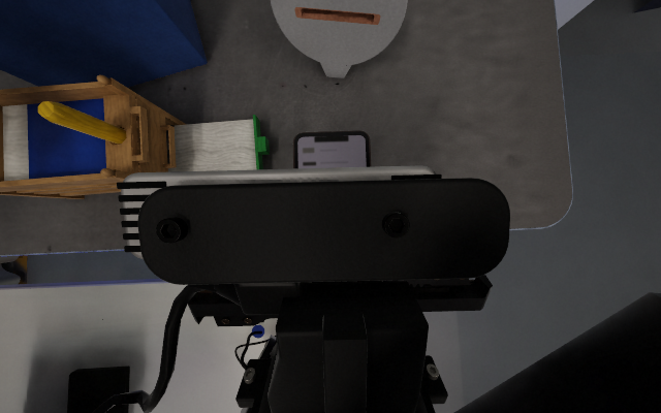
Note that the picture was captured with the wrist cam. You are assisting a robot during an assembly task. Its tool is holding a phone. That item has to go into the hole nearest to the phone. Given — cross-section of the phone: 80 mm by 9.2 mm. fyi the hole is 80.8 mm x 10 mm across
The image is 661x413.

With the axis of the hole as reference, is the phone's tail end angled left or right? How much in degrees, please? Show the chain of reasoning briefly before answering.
Leading end at (331, 132)
30 mm back along its center line: (331, 160)
If it were straight, that would be at (328, 160)
The difference has a component of 3.3 px right
At about 0.96 px/mm, that's 3.3 / 0.96 = 3.4 mm
Its tail end leans asin(3.4 / 30) = 7° that way, so its leading end points left
Answer: Right, 7 degrees
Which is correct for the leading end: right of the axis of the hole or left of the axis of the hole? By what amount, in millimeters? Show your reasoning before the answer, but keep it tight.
Leading end at (331, 132), hole at (337, 16)
Gap along the axis ≈ 133.9 mm
Pushed straight in, it lands at (342, 10)
Its miss has a component of 4.5 px right
Scale that way ≈ 0.92 px/mm
Offset = 4.5 / 0.92 = 4.9 mm
Answer: Right, 4.9 mm
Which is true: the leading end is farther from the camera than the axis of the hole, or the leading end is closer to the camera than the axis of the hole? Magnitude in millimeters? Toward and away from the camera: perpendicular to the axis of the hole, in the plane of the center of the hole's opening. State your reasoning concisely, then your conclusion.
Leading end at (331, 132), hole at (337, 16)
Gap along the axis ≈ 133.9 mm
Pushed straight in, it lands at (342, 10)
Its miss has a component of 6.6 px closer to the camera
Scale that way ≈ 0.95 px/mm
Offset = 6.6 / 0.95 = 6.9 mm
Answer: Closer, 6.9 mm
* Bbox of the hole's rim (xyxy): [301, 8, 374, 23]
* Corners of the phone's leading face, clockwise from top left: (297, 131), (364, 129), (363, 133), (299, 135)
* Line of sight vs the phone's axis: 66 degrees
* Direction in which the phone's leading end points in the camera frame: [-0.03, -1.00, 0.05]
